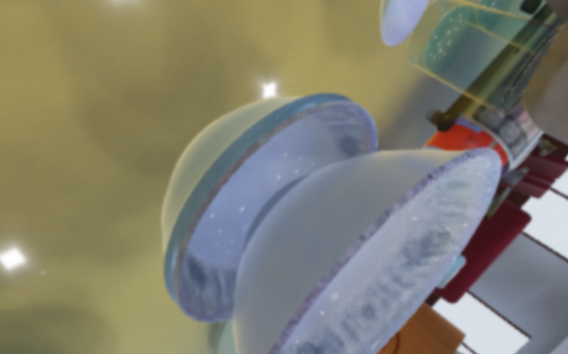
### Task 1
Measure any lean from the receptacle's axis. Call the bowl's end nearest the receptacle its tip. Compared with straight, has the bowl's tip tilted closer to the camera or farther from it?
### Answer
Farther from the camera.
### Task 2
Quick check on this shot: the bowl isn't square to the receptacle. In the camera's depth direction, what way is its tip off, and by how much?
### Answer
Away from the camera, 6°
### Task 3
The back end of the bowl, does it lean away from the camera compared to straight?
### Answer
No
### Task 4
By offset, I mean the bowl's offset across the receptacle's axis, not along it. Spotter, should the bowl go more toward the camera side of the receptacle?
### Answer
No
